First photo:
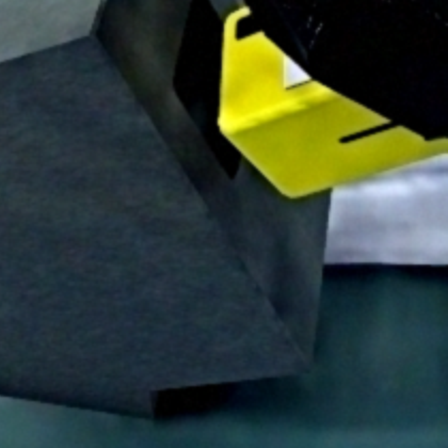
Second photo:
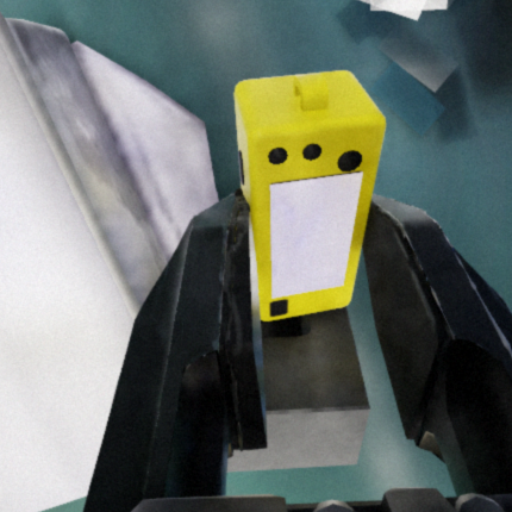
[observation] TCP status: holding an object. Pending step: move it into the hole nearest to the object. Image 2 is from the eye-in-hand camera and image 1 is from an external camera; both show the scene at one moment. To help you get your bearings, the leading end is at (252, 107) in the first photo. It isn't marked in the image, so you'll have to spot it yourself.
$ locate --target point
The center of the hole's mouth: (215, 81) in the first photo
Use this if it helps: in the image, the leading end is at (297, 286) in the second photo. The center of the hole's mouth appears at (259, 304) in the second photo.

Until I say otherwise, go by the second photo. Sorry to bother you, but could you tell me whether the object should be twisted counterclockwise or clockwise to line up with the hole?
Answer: Clockwise

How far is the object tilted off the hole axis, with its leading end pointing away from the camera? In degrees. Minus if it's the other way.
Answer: +7

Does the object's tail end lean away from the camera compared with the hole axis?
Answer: no

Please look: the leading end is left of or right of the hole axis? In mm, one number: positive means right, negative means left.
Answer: +11.0

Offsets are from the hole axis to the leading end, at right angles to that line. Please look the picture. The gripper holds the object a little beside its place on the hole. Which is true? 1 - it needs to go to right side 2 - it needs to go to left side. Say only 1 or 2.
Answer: 2

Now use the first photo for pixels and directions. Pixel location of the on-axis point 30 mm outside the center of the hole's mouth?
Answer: (396, 33)

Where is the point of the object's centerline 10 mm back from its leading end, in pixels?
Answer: (310, 87)

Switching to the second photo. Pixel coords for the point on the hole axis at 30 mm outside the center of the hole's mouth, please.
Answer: (256, 227)

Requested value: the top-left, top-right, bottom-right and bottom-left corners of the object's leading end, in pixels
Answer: (247, 266), (329, 253), (350, 308), (259, 325)

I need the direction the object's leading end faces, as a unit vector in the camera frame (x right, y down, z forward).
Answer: [0.00, 0.73, 0.68]

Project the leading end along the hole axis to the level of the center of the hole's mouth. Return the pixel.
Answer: (296, 305)

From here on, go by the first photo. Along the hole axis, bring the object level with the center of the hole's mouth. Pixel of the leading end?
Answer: (203, 119)

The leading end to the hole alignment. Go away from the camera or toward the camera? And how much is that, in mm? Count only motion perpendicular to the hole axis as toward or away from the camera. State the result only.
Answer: away, 9.4 mm

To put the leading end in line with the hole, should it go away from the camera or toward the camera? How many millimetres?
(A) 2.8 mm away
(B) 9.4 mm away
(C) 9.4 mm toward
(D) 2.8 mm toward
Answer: B
